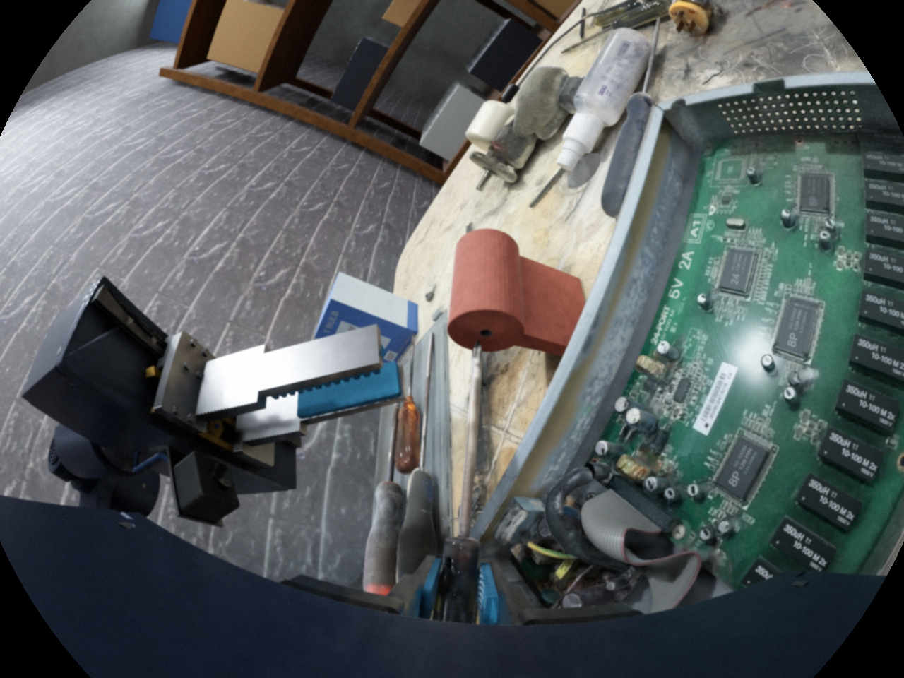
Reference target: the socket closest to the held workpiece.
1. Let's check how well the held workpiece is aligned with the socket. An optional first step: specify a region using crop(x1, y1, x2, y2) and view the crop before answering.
crop(430, 300, 530, 400)
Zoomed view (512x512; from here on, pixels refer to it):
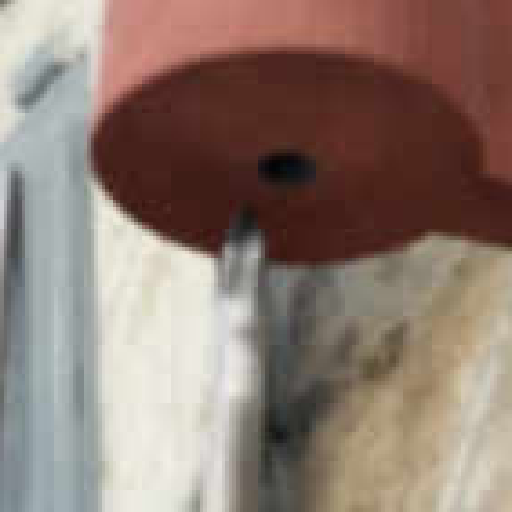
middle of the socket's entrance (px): (287,168)
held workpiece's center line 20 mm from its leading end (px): (236,390)
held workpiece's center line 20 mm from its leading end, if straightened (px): (242,385)
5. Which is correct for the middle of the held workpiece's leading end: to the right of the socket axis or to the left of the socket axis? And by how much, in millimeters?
left, 4 mm
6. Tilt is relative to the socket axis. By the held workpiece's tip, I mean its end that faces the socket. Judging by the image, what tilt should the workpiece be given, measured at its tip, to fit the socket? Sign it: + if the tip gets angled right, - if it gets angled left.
-2°
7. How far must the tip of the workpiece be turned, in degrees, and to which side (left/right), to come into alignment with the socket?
2 degrees, left
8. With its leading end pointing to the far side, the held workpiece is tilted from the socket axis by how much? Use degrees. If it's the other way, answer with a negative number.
-4
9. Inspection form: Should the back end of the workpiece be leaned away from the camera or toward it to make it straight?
The back end should be leaned 4° toward the camera.
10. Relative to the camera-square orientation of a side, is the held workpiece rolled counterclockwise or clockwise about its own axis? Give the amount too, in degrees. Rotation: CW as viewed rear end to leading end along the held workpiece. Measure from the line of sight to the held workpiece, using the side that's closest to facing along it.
Can't tell exactly from this view: somewhere between 5° clockwise and 24° counterclockwise. I'd look again from closer, or from another side.
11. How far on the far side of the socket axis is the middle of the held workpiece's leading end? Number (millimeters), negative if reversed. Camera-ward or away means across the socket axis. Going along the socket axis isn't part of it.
3
